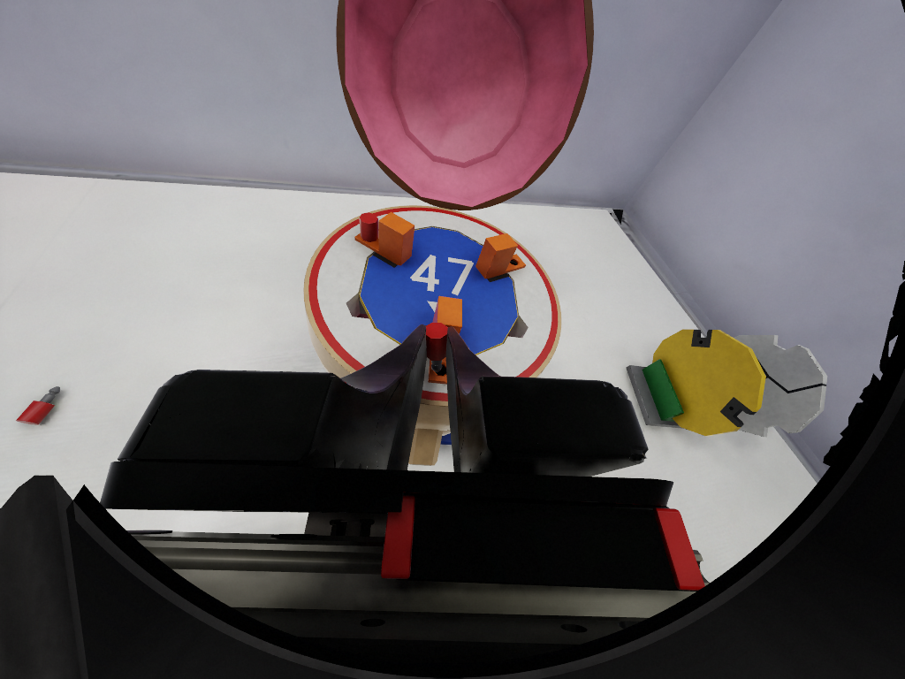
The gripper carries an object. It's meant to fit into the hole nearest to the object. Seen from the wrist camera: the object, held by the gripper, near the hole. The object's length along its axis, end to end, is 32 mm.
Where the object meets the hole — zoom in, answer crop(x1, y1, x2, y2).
crop(400, 330, 500, 430)
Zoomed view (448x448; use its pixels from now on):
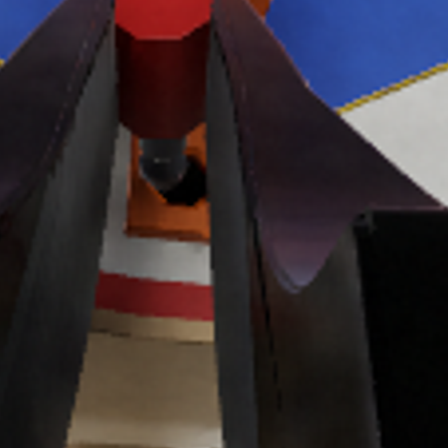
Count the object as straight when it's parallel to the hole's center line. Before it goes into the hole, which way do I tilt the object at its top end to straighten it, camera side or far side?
Camera side
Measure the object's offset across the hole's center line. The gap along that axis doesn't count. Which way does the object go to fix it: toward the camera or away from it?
Away from the camera, 4 mm.
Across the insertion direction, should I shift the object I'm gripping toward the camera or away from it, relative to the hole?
I should shift it away from the camera.
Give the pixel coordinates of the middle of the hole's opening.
(182, 176)
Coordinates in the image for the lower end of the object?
(163, 185)
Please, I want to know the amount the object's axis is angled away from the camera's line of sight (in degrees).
41
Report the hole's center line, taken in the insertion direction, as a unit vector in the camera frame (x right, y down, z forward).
[-0.20, 0.53, 0.82]
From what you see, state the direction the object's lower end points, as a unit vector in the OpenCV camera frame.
[-0.03, 0.73, 0.68]
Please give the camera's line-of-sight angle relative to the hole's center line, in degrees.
28
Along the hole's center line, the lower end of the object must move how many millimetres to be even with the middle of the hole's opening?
3 mm
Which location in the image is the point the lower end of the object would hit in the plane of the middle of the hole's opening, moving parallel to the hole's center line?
(159, 197)
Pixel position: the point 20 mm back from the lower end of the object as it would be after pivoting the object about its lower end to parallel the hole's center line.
(190, 109)
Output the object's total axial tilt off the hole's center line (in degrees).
17
